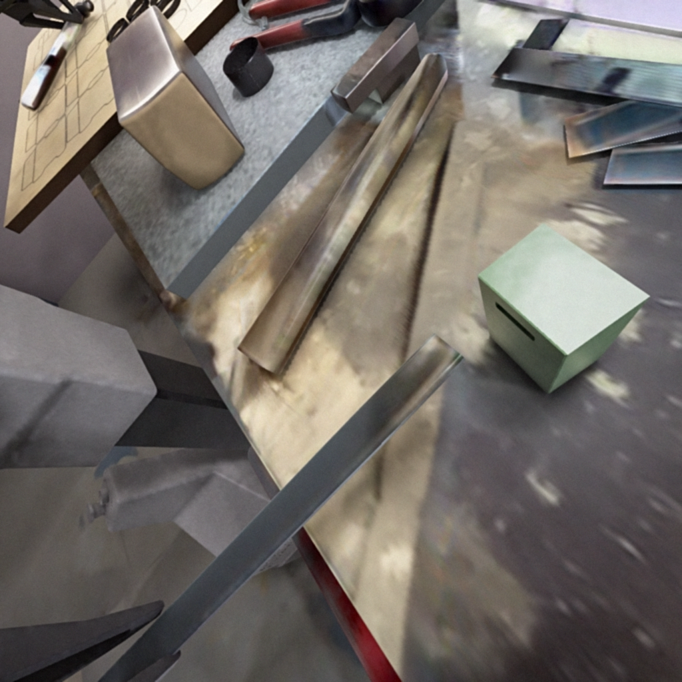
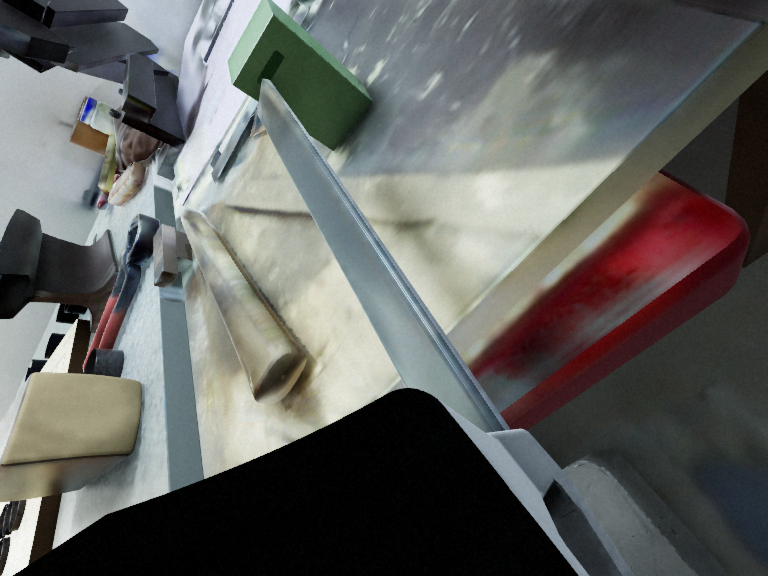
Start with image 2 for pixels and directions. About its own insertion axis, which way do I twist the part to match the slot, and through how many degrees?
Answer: Clockwise, through 20.2 degrees.
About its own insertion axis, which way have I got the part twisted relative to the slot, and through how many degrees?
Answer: Counterclockwise, through 20.2 degrees.
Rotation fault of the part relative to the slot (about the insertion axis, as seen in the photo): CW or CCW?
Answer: CCW
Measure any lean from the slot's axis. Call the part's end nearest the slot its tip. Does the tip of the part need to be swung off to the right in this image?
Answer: Yes.
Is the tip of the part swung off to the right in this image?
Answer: No.
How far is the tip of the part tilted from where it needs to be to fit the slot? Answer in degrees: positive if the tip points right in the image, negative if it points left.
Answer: -7.6°
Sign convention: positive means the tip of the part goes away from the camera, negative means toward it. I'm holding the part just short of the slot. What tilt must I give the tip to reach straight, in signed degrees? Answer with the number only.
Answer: -2.6
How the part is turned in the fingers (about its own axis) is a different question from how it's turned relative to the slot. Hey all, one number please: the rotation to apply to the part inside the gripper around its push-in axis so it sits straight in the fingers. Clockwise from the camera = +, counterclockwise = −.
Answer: 23.1°
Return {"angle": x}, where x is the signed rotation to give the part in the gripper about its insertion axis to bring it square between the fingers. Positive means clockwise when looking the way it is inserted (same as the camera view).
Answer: {"angle": 23.1}
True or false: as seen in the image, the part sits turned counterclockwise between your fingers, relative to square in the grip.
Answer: True
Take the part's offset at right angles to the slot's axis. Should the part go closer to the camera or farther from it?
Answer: Closer
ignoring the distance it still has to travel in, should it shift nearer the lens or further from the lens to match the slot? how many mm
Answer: nearer the lens, 2 mm
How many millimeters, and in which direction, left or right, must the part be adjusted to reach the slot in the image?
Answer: 8 mm, right
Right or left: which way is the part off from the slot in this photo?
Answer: It's off to the left.
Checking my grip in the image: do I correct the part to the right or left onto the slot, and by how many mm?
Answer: Right, 8 mm
